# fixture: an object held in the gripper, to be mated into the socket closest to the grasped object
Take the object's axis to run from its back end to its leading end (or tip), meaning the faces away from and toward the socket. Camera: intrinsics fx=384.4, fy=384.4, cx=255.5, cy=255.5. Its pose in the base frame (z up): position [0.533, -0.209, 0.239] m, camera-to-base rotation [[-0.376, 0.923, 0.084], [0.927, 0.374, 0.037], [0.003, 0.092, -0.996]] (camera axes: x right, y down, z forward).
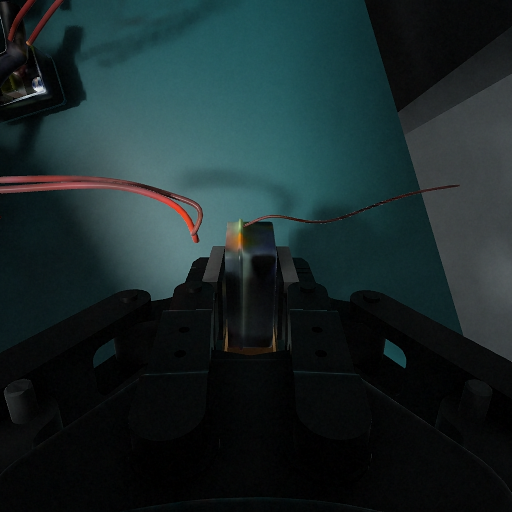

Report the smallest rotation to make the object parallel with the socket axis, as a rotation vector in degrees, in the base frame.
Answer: [3, -7, 1]
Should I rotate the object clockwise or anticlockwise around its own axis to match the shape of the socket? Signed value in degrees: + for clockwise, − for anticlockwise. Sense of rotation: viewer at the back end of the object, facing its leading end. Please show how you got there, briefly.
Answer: Across its leading end, its midline runs from (229, 330) to (269, 329)
Matched to the socket, that would run from (229, 330) to (269, 330)
So it's rolled about 1° anticlockwise
Answer: 1
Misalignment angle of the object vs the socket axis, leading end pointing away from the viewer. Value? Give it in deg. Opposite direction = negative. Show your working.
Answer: If it were straight, the object would be seen about 53° from end-on
It's seen about 46° from end-on
Its back end leans 53 - 46 = 7° toward the viewer, so its leading end points away from the viewer
Answer: 7
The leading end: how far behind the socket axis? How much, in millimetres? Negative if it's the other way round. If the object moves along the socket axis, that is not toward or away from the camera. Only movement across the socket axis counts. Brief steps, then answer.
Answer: Leading end at (249, 330), socket at (250, 339)
Gap along the axis ≈ 5.3 mm
Pushed straight in, it lands at (249, 340)
Its miss has a component of 0.4 px toward the viewer
Scale that way ≈ 1.45 px/mm
Offset = 0.4 / 1.45 = 0.3 mm
Answer: -0.3
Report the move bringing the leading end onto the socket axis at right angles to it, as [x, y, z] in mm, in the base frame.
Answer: [-0.2, 0.2, -0.3]
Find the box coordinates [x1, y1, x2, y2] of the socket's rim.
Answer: [223, 318, 277, 364]
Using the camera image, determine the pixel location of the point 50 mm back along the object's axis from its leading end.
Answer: (249, 227)
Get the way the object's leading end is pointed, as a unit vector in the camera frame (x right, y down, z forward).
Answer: [-0.01, 0.83, 0.55]
